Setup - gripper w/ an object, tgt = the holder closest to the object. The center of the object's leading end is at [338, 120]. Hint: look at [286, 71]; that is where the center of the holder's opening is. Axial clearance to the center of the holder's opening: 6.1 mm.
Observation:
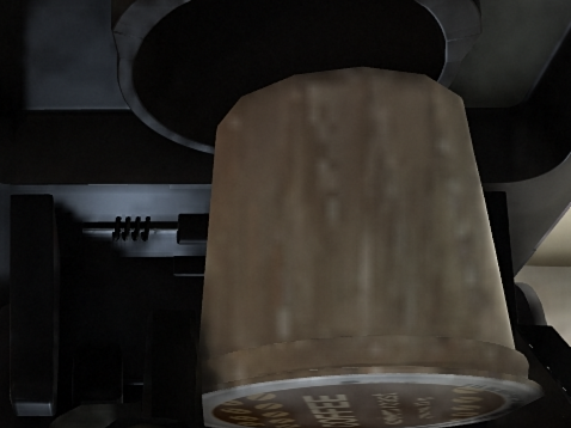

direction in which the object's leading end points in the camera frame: [-0.01, -0.98, 0.22]

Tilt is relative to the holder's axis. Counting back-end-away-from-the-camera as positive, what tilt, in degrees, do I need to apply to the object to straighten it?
-8 degrees

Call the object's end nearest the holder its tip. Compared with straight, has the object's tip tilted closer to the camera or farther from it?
Closer to the camera.

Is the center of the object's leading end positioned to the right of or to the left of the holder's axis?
right

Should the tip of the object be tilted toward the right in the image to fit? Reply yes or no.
no

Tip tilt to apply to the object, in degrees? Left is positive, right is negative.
+2°
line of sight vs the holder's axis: 55°

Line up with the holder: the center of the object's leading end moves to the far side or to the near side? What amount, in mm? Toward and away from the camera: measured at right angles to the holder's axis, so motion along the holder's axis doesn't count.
near side, 6 mm

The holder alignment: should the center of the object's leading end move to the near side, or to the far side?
near side
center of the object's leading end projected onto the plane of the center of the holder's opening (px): [335, 86]
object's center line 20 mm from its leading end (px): [346, 246]
